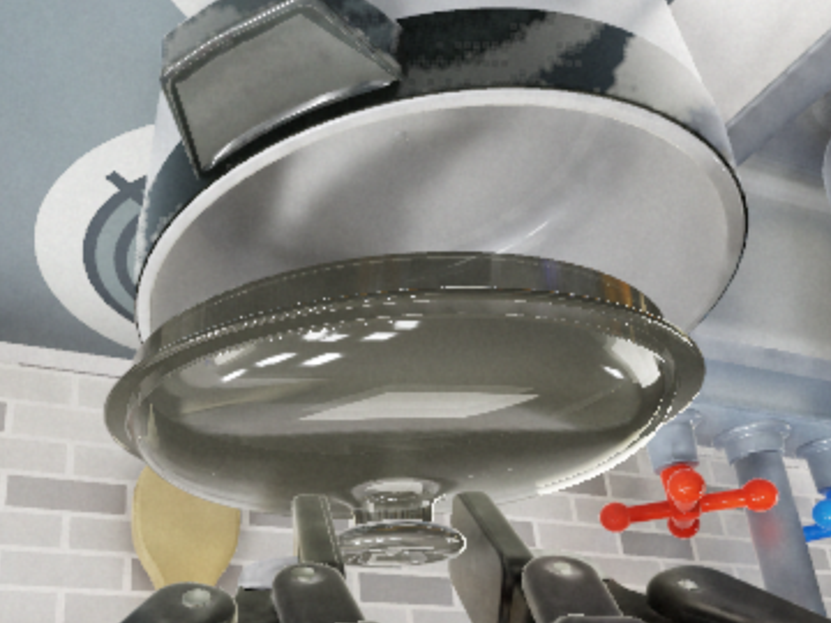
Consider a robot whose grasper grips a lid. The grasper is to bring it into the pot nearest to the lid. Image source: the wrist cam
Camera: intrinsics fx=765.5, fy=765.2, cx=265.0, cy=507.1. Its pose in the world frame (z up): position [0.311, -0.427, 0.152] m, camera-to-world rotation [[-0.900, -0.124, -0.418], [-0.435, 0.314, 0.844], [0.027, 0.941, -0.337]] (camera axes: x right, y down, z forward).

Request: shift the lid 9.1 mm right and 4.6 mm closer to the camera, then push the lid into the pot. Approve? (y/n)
No. Tilt the lid's rear end 7 degrees closer to the camera, pivoting on its leading end. Then make that move, and push it straight in.
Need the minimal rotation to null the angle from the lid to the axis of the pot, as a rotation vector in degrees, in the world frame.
[7, 3, 0]
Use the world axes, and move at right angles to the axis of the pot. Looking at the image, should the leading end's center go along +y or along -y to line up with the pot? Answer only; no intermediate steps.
-y
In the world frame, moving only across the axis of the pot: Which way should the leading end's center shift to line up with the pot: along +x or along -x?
-x
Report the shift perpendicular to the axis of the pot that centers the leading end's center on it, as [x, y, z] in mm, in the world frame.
[-4.3, -9.2, 0.0]
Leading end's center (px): x=384, y=384
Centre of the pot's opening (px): x=421, y=329
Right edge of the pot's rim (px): x=714, y=288
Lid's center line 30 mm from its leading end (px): x=392, y=516
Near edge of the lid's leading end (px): x=360, y=254
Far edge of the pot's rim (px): x=426, y=438
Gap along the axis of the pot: 10.0 mm
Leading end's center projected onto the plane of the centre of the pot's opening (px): x=381, y=346
